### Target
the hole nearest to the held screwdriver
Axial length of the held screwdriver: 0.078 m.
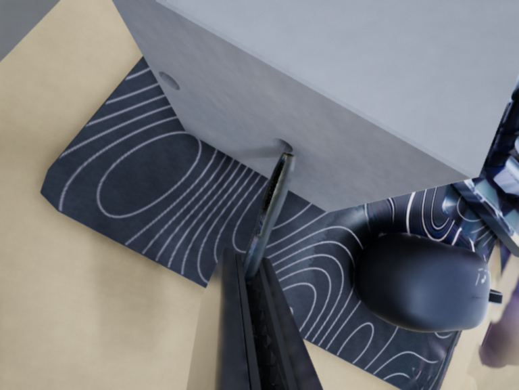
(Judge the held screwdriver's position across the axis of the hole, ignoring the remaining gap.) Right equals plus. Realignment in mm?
-3.6 mm

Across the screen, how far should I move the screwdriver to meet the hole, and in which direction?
3.6 mm to the left

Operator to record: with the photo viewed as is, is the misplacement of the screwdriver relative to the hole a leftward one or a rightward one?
Rightward

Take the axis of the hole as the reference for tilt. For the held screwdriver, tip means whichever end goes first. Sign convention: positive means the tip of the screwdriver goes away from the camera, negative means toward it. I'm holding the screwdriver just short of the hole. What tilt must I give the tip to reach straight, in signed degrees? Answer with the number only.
14

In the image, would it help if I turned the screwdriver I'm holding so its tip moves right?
Yes

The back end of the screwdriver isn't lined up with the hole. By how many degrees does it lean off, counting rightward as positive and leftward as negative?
+10°

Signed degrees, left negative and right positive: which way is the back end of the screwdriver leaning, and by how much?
+10°
